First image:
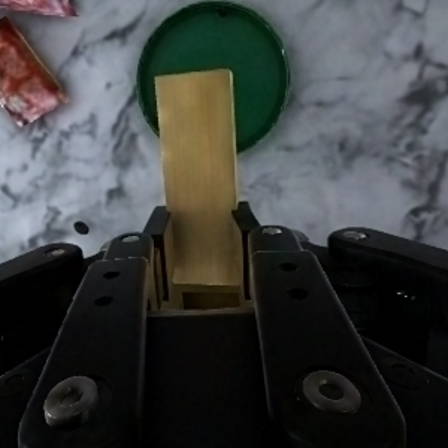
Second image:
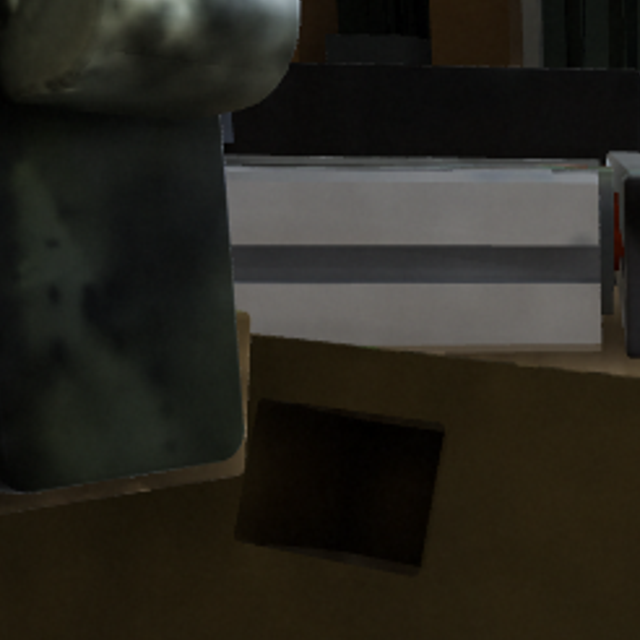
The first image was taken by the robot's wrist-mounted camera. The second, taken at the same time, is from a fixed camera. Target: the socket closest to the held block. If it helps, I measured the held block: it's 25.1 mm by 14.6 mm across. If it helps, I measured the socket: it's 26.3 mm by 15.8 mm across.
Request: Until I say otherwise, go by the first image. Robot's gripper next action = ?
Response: Swing the held block's rear end 14° towards the camera, pivoting on its leading end. Turn it 5° counterclockwise, as seen from its rear end. Move the held block 0.7 mm left and 7.7 mm away from the camera. Then slide it straight in.
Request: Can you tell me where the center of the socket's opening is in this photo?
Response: (209, 305)
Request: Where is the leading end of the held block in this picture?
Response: (208, 275)
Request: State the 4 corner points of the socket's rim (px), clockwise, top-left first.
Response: (181, 291), (239, 292), (240, 320), (177, 319)
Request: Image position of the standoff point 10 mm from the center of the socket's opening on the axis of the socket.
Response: (207, 288)
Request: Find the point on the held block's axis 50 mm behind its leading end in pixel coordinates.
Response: (199, 147)
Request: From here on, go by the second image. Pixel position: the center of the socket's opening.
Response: (335, 484)
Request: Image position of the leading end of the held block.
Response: (150, 370)
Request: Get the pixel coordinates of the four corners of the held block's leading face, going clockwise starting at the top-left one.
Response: (59, 269), (255, 312), (247, 476), (56, 422)
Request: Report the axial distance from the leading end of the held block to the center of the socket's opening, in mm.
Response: 23.4 mm
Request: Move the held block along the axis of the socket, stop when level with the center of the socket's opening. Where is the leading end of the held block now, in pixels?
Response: (338, 411)
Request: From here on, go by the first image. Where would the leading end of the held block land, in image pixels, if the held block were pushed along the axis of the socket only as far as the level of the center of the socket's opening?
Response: (212, 319)
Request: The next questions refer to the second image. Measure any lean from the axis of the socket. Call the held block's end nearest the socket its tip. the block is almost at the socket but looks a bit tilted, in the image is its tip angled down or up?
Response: its tip is angled up.
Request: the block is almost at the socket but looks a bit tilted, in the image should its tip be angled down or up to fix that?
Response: its tip should be angled down.
